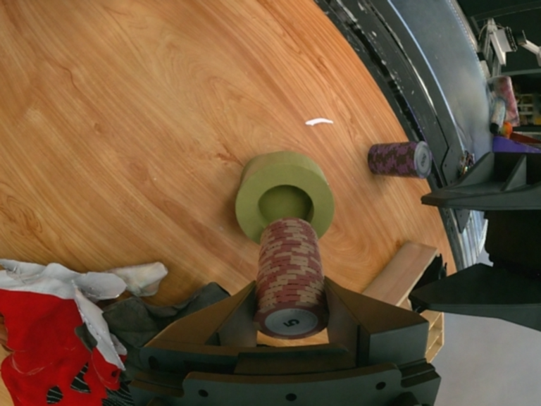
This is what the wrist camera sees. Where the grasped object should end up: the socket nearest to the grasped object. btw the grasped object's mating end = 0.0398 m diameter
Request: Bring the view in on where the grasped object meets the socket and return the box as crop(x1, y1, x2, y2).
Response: crop(170, 150, 380, 360)
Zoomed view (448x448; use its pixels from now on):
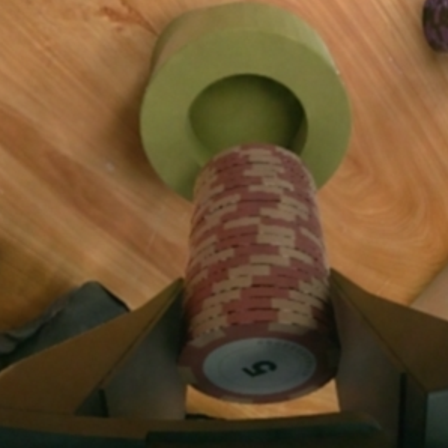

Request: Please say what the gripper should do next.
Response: Swing the grasped object's rear end 5° closer to the camera, pivoting on its leading end. Shift the grasped object 2.1 mm left and 16.8 mm closer to the camera. Then slide it straight in.

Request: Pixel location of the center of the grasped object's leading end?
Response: (254, 192)

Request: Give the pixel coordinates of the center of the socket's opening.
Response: (246, 131)

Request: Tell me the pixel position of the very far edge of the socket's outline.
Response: (248, 183)

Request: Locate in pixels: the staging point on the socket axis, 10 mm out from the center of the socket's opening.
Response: (246, 146)

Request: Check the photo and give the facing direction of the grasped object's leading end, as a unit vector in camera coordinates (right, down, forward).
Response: [0.04, -0.52, 0.86]

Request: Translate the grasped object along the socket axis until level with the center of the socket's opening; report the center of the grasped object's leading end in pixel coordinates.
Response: (254, 174)
